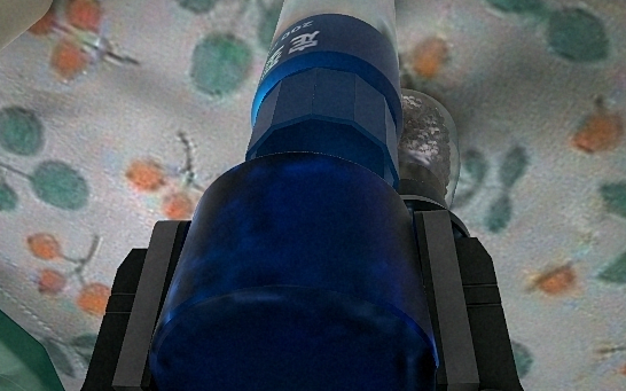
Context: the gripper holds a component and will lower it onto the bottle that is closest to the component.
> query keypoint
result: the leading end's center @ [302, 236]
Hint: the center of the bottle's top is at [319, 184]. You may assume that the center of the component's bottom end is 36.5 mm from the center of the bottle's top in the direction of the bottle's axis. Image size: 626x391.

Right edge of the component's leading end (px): [411, 246]
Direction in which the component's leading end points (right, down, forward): [0.06, -0.63, 0.78]
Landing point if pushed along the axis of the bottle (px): [313, 148]
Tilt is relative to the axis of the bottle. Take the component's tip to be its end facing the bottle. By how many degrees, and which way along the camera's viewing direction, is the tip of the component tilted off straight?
7.4° toward the camera
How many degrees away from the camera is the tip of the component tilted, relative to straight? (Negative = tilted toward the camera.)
-7.4°
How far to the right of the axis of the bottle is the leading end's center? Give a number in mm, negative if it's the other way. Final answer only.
-2.5
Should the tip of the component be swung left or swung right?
It should be swung right.
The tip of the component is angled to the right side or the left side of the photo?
It is angled to the left side.
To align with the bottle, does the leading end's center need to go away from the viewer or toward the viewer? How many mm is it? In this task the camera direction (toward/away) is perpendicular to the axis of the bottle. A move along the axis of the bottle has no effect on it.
Away, 10.4 mm
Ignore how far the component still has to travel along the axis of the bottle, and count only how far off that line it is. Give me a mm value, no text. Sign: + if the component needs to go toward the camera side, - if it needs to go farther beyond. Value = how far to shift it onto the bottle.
-10.4
